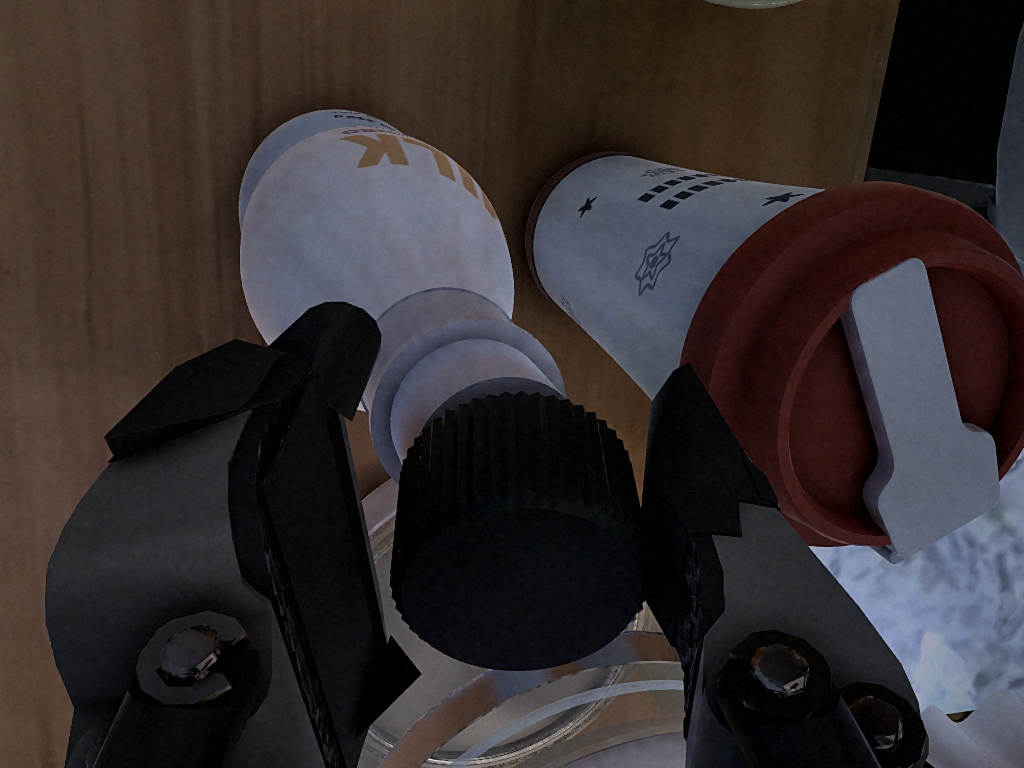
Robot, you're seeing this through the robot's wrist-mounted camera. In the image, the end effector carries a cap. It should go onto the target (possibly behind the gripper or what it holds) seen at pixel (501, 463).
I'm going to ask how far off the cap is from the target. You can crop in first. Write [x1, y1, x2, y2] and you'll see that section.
[340, 230, 720, 610]
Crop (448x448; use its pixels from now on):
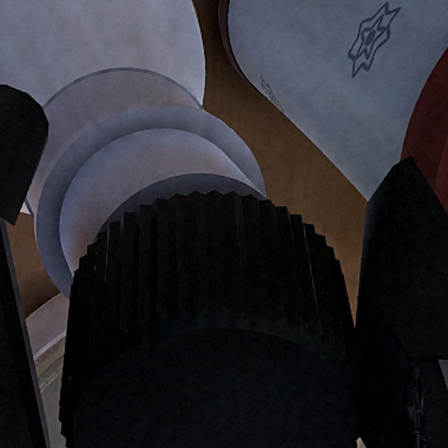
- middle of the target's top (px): (190, 275)
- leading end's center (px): (208, 299)
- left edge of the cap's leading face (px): (70, 294)
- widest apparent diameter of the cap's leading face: 274 px
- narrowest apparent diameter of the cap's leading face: 204 px
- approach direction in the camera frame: [-0.28, -0.34, 0.90]
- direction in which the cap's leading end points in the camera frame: [-0.03, -0.59, 0.81]
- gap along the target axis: 7.0 mm
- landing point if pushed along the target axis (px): (191, 274)

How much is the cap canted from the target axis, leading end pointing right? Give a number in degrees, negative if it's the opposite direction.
14

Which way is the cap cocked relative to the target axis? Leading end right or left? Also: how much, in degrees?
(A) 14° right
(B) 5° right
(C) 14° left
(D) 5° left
A

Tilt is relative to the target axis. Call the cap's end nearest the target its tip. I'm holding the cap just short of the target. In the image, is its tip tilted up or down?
Up

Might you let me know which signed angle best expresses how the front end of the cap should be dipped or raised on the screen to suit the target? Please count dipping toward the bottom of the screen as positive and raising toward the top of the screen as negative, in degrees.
+15°

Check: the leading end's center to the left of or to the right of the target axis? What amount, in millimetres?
right, 0.2 mm
